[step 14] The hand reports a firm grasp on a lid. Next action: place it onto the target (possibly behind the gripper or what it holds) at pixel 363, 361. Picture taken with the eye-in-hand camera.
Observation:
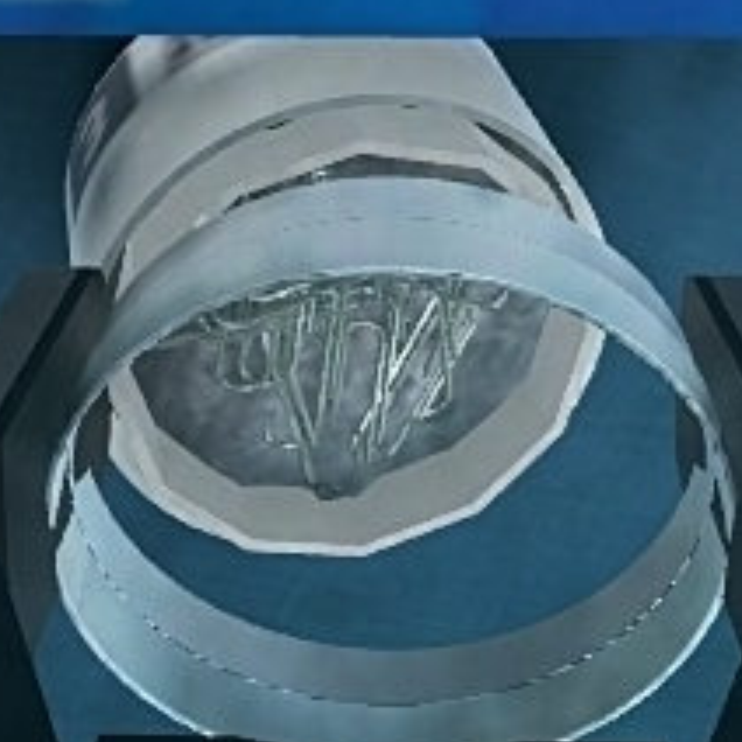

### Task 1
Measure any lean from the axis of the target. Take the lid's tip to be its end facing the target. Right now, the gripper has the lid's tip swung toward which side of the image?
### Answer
Right
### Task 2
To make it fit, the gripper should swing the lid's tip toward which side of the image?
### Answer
Left
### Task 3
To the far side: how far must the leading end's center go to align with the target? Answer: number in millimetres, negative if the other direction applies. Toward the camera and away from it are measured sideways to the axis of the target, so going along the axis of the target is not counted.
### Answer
+2.8
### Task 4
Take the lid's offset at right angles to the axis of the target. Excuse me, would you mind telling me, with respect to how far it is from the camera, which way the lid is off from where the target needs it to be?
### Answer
Too near the camera
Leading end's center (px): (390, 434)
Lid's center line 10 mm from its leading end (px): (389, 517)
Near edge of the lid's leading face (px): (302, 185)
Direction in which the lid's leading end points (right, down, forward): [0.02, -0.45, 0.89]
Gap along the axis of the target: 14.8 mm
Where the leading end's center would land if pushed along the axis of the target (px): (357, 339)
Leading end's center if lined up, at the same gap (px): (396, 457)
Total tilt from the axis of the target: 14°
